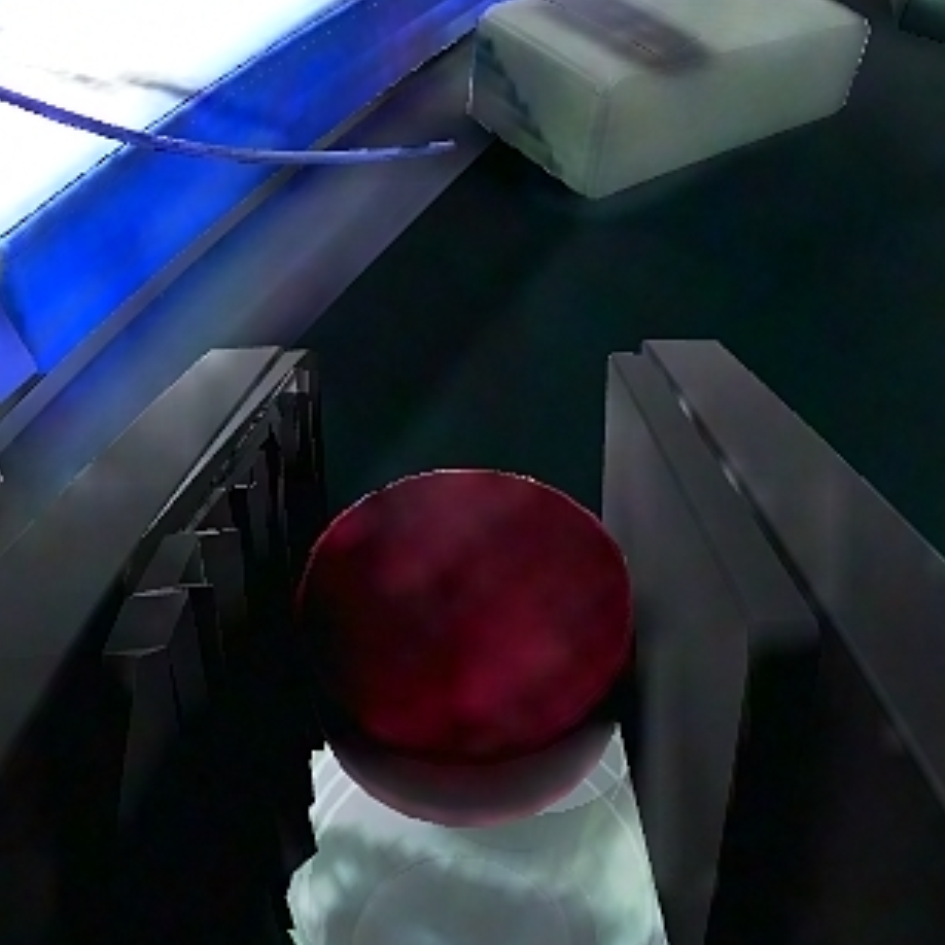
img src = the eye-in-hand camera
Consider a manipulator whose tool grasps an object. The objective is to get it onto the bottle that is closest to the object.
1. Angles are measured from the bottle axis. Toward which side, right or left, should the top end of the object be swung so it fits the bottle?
right
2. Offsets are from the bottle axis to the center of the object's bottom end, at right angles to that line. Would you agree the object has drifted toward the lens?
Yes
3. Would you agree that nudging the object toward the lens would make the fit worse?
Yes
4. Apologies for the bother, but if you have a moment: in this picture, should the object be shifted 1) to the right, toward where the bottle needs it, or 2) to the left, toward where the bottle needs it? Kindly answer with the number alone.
1
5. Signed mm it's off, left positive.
5.4 mm
